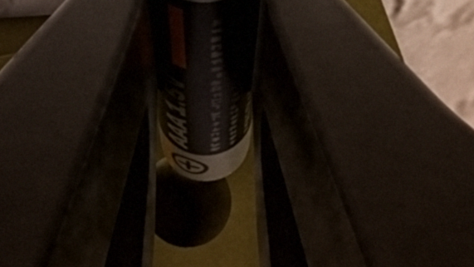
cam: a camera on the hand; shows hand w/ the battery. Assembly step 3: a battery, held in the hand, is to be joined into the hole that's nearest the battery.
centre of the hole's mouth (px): [186, 199]
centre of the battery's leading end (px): [205, 143]
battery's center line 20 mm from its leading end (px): [204, 64]
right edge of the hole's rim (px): [231, 200]
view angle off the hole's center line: 16°
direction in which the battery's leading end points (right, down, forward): [0.03, 0.51, 0.86]
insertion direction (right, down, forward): [-0.22, 0.35, 0.91]
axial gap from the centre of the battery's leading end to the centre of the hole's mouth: 22.6 mm
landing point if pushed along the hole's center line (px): [164, 177]

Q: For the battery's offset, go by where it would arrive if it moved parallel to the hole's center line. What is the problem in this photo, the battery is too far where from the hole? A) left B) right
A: A

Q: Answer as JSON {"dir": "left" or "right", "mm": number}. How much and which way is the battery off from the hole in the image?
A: {"dir": "left", "mm": 3.1}

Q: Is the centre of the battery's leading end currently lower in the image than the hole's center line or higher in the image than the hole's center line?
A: higher

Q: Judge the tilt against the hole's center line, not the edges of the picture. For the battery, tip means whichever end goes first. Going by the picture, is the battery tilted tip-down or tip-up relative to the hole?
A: tip-down
